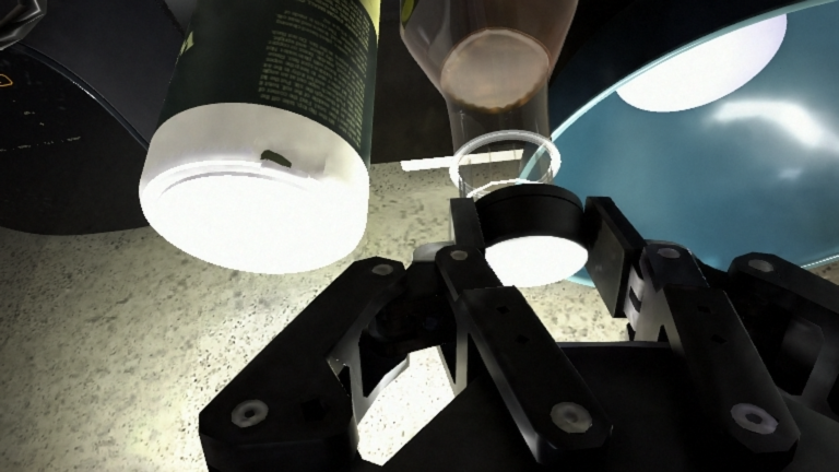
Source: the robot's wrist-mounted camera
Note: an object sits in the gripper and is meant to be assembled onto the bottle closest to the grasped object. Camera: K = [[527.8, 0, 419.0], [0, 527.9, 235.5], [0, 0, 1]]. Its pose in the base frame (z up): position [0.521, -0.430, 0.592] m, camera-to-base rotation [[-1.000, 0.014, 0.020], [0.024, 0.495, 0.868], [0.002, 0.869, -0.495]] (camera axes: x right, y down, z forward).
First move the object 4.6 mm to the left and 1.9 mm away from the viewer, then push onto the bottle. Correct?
Yes. It's already straight, so go ahead.

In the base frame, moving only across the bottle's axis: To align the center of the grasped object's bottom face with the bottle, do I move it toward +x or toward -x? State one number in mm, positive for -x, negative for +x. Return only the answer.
-4.2

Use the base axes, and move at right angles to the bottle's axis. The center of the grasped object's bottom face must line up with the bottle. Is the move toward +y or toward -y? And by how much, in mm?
2.7 mm +y

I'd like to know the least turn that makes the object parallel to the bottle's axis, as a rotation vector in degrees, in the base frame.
[-1, 0, 0]

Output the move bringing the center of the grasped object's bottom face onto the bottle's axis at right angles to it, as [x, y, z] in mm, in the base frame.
[4.2, 2.7, 0.0]

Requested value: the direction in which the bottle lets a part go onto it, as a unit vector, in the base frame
[0.00, 0.00, -1.00]
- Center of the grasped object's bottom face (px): (522, 215)
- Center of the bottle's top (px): (507, 207)
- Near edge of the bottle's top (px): (504, 179)
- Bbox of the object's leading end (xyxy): [465, 181, 582, 244]
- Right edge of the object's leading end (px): (582, 208)
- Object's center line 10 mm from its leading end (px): (526, 241)
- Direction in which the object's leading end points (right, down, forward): [-0.01, -0.86, 0.51]
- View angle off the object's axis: 57.8°
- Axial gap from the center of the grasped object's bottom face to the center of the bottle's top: 5.3 mm
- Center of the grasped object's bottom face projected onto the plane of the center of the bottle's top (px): (521, 202)
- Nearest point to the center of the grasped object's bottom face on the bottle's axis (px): (509, 220)
